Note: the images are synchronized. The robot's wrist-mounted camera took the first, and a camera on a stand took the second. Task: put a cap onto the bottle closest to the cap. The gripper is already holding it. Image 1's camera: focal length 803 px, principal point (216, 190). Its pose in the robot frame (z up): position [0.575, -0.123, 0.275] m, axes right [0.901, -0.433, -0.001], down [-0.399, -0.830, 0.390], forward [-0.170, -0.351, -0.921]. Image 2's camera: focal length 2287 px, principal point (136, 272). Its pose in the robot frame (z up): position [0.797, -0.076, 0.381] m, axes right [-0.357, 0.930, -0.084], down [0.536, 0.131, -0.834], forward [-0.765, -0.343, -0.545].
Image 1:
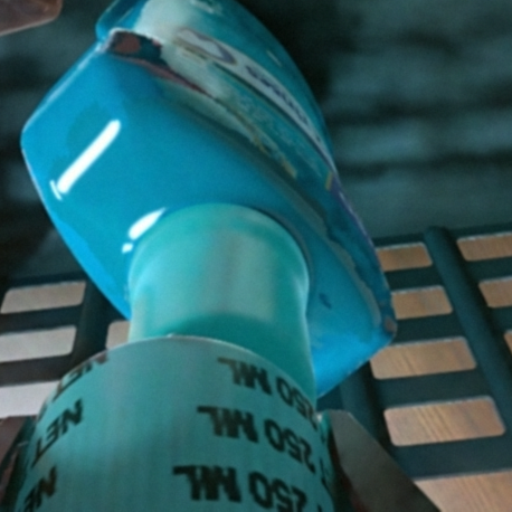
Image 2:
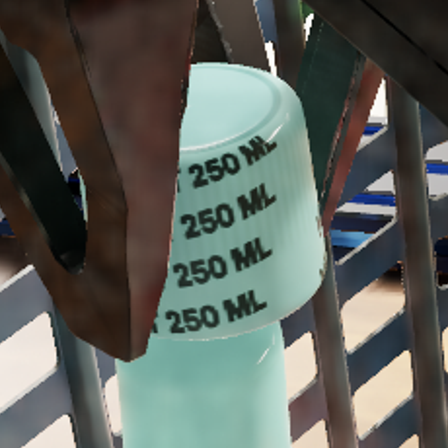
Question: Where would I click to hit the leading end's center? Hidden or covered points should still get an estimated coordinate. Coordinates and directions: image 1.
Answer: (178, 445)
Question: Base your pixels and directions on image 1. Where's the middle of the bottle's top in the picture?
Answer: (218, 405)
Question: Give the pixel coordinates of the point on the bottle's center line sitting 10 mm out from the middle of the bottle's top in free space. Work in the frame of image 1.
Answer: (218, 463)
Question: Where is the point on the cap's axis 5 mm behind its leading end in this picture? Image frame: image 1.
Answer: (177, 478)
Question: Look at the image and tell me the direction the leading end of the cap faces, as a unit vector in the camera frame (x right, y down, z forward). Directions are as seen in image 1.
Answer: [-0.02, -0.45, 0.89]
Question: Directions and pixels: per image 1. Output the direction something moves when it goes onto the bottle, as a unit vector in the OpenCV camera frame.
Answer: [0.00, -0.39, 0.92]
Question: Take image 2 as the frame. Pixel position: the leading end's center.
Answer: (211, 283)
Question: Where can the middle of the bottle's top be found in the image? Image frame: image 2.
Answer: (197, 332)
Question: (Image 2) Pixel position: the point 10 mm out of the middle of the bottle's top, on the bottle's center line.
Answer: (192, 274)
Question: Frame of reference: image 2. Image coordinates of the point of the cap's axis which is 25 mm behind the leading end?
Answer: (189, 129)
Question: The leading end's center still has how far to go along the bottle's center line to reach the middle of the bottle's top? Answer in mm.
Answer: 5.6 mm
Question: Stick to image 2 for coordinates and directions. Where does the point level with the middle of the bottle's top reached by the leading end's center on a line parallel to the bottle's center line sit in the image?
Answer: (214, 315)
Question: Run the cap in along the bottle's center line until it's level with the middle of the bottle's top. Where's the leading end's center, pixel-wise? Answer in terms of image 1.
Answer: (180, 414)
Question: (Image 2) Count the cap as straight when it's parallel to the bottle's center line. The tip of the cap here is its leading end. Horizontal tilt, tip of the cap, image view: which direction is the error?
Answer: Right
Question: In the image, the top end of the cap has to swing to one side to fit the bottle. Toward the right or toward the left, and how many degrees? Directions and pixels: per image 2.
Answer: Toward the right, 3°
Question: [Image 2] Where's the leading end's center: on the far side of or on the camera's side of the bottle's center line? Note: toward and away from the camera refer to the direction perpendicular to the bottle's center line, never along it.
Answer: Far side
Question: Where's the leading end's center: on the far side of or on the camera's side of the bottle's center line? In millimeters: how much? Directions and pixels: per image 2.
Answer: Far side, 4.1 mm
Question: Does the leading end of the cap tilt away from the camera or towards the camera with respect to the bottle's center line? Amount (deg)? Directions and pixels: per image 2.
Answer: Towards, 2 deg
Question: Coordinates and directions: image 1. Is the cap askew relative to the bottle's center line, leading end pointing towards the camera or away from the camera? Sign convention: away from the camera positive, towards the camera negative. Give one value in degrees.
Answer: -4
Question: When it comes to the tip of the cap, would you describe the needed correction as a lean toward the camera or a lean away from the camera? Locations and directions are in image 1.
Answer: Away
